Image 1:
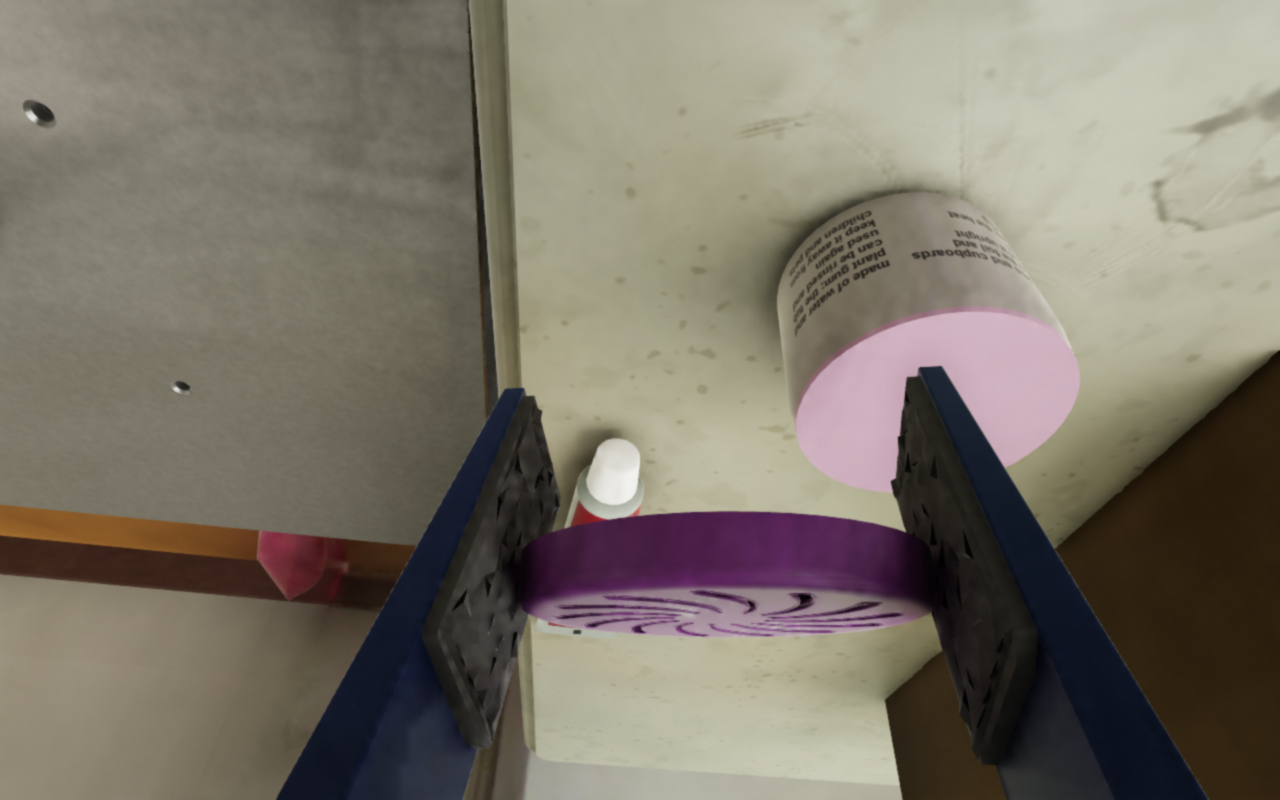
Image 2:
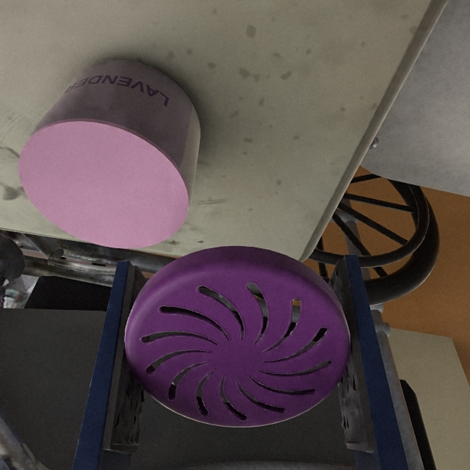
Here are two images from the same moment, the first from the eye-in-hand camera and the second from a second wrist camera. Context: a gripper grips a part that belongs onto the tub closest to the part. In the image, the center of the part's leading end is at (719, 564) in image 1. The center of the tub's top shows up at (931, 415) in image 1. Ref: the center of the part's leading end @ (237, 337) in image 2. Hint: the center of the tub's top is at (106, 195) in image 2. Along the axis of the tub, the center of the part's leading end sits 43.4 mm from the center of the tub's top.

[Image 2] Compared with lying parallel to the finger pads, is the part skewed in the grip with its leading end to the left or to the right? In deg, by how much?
0°

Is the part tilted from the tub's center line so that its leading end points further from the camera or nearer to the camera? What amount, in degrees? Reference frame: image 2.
further, 18°

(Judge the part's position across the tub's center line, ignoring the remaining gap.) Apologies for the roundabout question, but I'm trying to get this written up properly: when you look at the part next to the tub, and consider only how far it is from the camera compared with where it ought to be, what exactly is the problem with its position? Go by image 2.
It's too far from the camera

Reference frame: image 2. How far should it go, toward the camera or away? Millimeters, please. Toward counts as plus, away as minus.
+2.7 mm

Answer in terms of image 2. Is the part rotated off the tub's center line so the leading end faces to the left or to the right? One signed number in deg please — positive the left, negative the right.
-4

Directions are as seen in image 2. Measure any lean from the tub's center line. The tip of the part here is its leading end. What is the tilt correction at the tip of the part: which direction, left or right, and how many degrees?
Left, 4°
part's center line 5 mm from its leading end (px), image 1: (720, 596)
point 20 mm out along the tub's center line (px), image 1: (958, 492)
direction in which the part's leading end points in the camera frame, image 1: [0.02, -0.91, 0.42]
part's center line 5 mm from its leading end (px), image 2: (236, 350)
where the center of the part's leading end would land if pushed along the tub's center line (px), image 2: (241, 229)
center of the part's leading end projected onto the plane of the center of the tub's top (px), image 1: (709, 372)

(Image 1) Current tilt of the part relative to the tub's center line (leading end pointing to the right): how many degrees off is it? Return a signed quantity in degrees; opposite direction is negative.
5
